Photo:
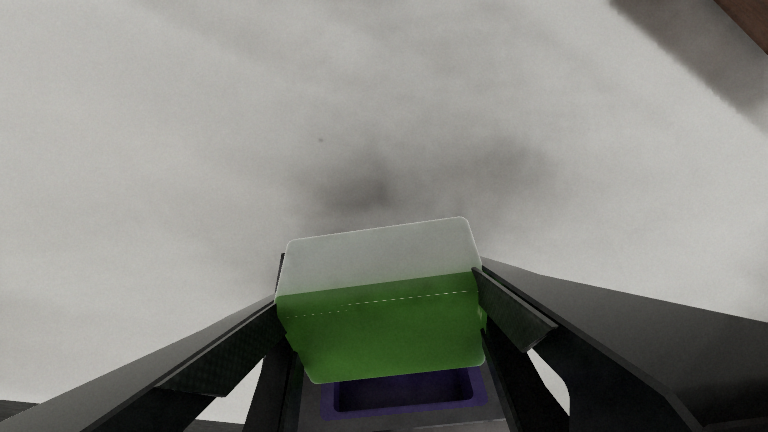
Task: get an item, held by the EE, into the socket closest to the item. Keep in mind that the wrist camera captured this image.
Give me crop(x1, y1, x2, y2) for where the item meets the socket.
crop(250, 172, 510, 432)
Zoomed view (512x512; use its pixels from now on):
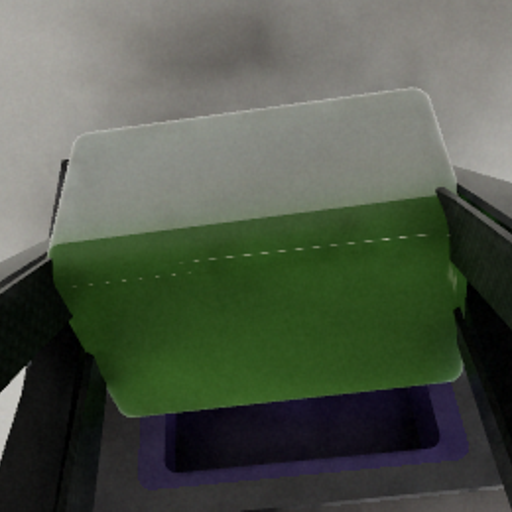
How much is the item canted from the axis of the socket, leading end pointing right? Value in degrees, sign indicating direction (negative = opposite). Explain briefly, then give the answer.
Leading end at [284, 327]
30 mm back along its center line: [256, 207]
If it were straight, that would be at [283, 209]
The difference has a component of 26.4 px left
At about 7.32 px/mm, that's 26.4 / 7.32 = 3.6 mm
Its rear end leans asin(3.6 / 30) = 7° that way, so its leading end points right
=> 7
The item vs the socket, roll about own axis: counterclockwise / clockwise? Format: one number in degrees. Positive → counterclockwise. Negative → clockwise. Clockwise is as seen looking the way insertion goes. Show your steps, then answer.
Across its leading end, its midline runs from [130, 345] to [444, 308]
Matched to the socket, that would run from [129, 351] to [442, 303]
So it's rolled about 2° clockwise
=> -2
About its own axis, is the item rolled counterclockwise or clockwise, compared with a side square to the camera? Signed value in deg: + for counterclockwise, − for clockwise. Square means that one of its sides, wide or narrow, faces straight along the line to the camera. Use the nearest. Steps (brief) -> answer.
Across its leading end, its midline runs from [130, 345] to [444, 308]
Square to the camera, that would run from [129, 366] to [437, 289]
So it's rolled about 8° clockwise
=> -8
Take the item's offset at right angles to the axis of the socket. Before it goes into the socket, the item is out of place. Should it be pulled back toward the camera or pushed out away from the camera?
Pushed out
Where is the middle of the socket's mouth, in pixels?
[296, 390]
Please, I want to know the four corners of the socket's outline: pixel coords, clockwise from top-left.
[166, 340], [409, 318], [443, 447], [164, 474]
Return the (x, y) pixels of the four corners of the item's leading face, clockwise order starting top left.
[137, 279], [426, 243], [464, 385], [121, 423]
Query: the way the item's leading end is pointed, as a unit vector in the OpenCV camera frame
[0.15, 0.76, 0.64]
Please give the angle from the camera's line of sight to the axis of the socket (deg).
26°
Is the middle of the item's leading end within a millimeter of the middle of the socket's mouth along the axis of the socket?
No
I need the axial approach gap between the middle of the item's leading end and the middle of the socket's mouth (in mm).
36.9 mm
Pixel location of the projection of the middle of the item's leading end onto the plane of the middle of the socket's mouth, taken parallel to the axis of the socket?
[286, 428]
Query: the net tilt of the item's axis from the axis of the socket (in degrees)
7°
